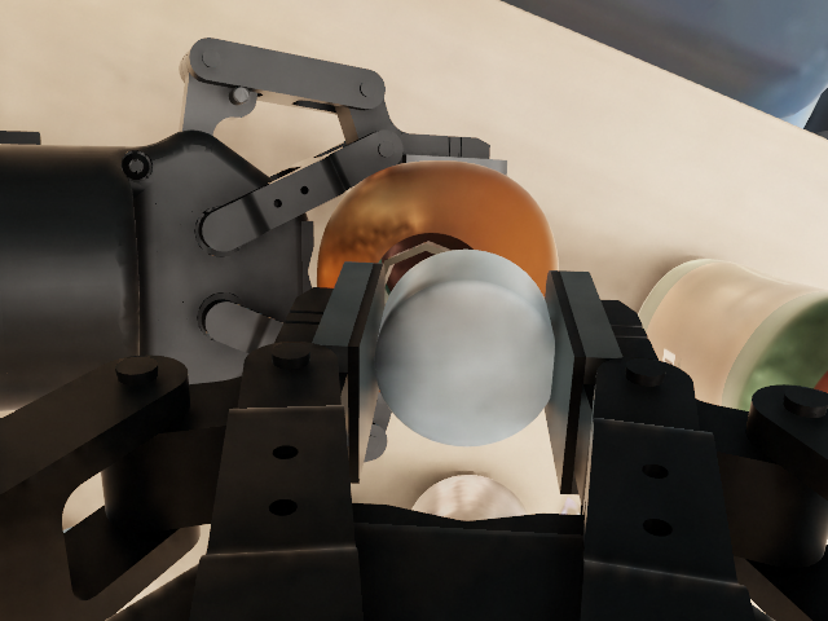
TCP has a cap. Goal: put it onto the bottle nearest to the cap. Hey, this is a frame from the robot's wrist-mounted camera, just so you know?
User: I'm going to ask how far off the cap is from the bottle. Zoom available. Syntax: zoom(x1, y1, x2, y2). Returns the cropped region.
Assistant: zoom(280, 160, 630, 510)
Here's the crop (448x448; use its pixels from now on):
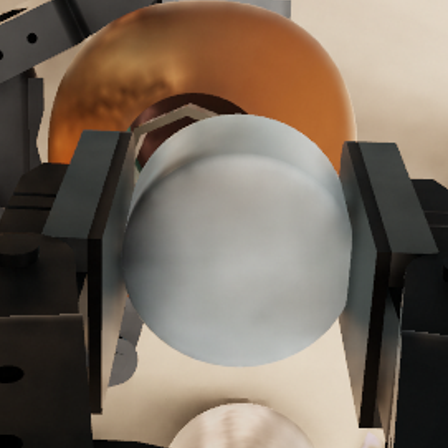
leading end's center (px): [238, 213]
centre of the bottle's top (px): [187, 181]
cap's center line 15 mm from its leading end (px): [238, 260]
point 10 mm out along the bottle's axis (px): [184, 187]
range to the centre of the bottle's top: 19.1 cm
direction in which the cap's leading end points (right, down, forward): [0.05, -0.38, 0.92]
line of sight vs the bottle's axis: 7°
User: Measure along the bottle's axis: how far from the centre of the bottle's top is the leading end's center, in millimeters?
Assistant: Can't tell exactly from nearly end-on: roughly 24 to 44 mm. A side view would settle it.
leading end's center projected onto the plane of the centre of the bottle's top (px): [238, 189]
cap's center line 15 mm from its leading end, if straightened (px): [237, 229]
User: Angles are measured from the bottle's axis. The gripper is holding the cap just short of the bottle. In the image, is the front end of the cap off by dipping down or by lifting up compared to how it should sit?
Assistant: up
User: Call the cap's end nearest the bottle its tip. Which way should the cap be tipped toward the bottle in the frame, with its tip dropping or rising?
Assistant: dropping
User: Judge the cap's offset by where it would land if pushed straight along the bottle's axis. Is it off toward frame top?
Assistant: No
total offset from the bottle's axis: 8.6 mm
